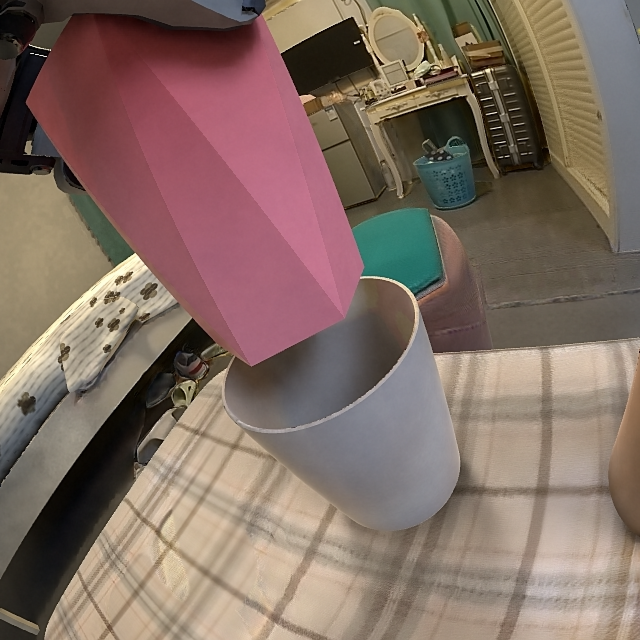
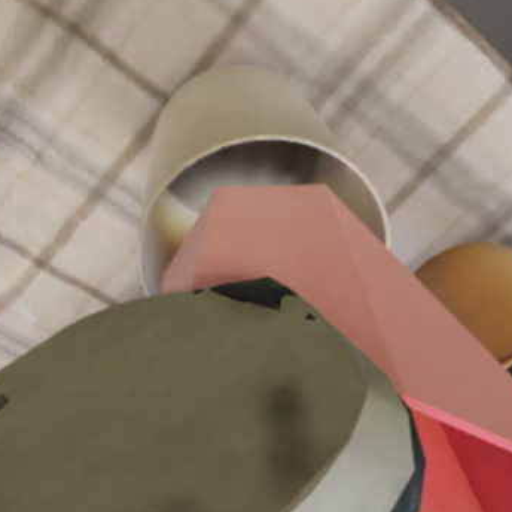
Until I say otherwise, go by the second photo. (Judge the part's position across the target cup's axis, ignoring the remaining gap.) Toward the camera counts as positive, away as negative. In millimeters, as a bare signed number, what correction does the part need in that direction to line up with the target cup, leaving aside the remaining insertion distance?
-3.9
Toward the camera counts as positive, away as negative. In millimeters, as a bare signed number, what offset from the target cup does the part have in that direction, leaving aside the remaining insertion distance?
3.9
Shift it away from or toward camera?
Away
